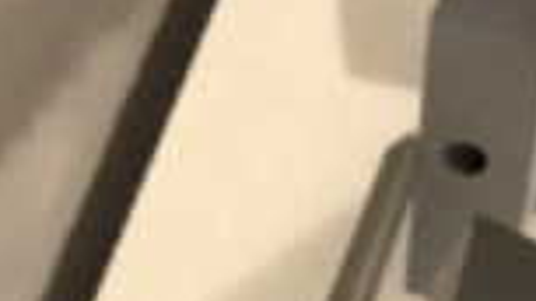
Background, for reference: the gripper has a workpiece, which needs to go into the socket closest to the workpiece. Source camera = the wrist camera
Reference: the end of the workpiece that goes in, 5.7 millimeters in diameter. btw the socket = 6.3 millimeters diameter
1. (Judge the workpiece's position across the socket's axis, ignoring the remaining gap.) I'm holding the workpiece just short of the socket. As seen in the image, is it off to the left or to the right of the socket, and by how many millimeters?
To the left, 8.0 mm
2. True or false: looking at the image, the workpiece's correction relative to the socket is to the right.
True
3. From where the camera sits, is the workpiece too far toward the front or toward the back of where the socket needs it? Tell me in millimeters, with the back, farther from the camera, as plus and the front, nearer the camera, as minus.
-4.8 mm
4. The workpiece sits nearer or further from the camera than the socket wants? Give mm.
Nearer, 4.8 mm.
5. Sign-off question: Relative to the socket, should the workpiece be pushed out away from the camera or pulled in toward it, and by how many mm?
Out away from the camera, 4.8 mm
